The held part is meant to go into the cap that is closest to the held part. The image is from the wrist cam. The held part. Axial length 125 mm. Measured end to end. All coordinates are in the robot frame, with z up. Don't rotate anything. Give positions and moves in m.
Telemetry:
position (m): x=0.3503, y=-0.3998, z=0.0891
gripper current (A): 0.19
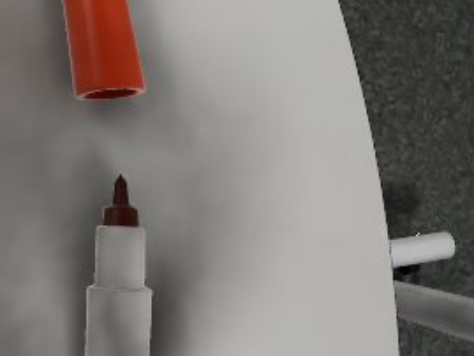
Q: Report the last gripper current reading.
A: 0.19 A

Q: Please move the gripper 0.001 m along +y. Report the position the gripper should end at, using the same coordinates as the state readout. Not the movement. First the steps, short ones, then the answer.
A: Now at x=0.3503, y=-0.3998, z=0.0891
Move by x=0.0000, y=0.0010, z=0.0000
x: 0.3503 + 0.0000 = 0.3503
y: -0.3998 + 0.0010 = -0.3988
z: 0.0891 + 0.0000 = 0.0891
Answer: x=0.3503, y=-0.3988, z=0.0891
